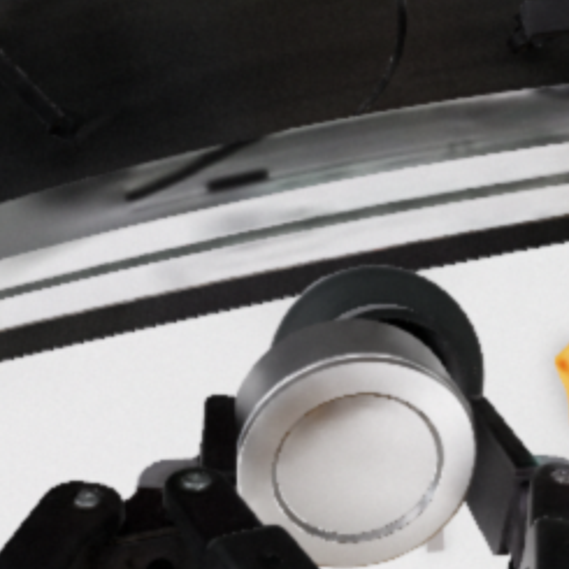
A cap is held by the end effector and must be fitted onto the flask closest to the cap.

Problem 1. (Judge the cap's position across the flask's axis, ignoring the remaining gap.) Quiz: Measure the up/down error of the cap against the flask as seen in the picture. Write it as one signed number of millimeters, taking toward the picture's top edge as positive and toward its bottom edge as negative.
-4.4 mm
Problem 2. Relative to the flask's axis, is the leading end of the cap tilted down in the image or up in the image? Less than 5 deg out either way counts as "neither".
up
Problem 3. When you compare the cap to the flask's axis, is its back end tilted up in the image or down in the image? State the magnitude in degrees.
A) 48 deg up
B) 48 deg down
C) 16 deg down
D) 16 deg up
C
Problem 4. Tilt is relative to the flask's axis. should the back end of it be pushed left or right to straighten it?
left
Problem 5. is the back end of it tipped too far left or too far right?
right
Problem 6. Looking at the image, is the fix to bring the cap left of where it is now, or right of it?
The fix is to bring it right.
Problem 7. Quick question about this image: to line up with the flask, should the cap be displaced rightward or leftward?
It should be displaced rightward.
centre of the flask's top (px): [390, 399]
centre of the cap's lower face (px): [344, 425]
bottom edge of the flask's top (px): [386, 488]
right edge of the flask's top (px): [479, 400]
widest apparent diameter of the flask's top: 182 px
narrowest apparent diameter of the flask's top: 176 px
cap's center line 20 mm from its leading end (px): [357, 468]
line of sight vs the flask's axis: 11 deg
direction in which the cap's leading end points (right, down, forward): [-0.01, -0.40, 0.92]
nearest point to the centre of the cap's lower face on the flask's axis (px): [395, 408]
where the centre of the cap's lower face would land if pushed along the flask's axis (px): [342, 415]
